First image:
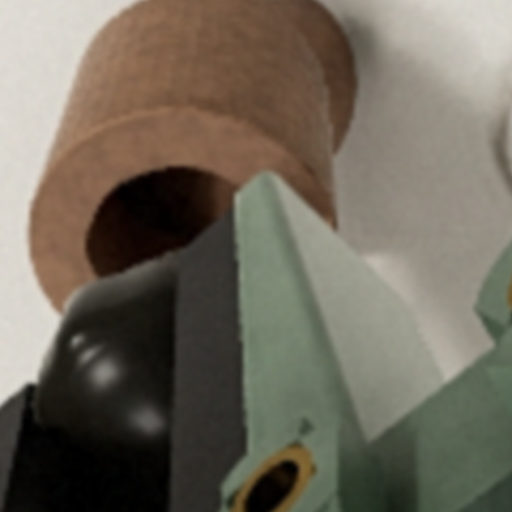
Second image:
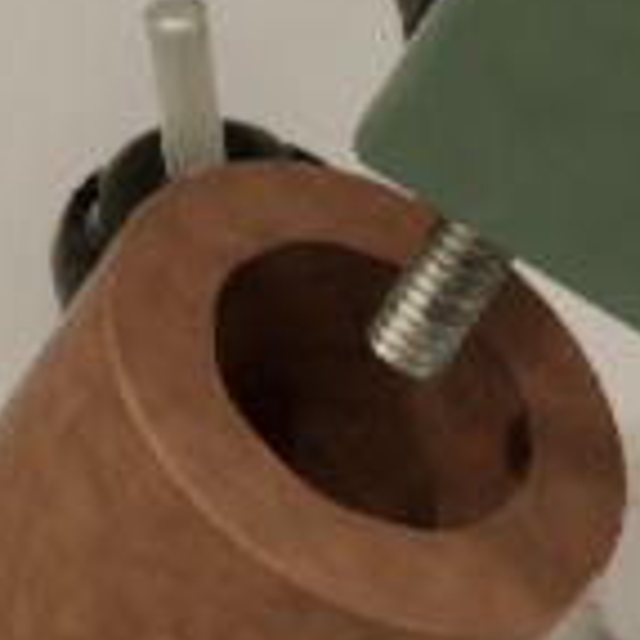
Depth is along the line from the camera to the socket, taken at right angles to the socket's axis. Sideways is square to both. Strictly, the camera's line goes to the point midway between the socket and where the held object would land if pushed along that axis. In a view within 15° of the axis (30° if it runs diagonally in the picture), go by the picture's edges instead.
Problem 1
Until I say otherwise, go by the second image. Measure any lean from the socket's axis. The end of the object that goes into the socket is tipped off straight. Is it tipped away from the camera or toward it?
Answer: toward

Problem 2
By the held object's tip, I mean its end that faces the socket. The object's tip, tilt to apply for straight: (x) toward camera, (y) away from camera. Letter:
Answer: y

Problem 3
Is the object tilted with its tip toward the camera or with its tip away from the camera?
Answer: It's tilted 6° with its tip toward the camera.

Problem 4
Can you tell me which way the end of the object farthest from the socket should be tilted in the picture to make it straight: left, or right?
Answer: Right

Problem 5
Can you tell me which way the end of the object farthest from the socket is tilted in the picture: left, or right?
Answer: Left

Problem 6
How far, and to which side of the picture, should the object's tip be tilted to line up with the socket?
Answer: 5° to the left
